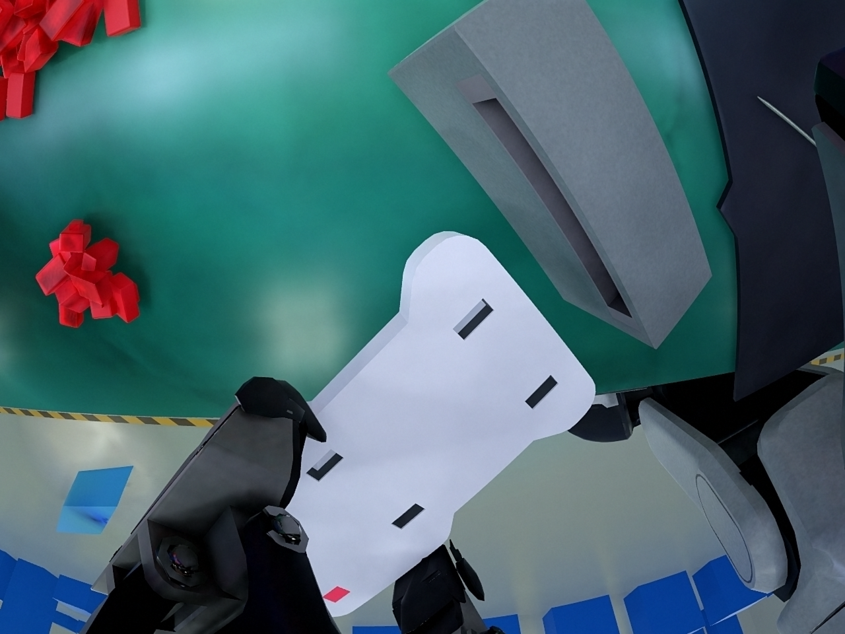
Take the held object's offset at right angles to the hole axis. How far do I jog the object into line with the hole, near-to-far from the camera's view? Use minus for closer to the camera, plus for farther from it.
-13.4 mm
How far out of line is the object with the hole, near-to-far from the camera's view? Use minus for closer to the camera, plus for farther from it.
+13.4 mm
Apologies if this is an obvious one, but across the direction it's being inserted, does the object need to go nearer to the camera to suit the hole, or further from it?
nearer
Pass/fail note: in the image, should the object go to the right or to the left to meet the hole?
To the left
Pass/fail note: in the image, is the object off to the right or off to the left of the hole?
Off to the right
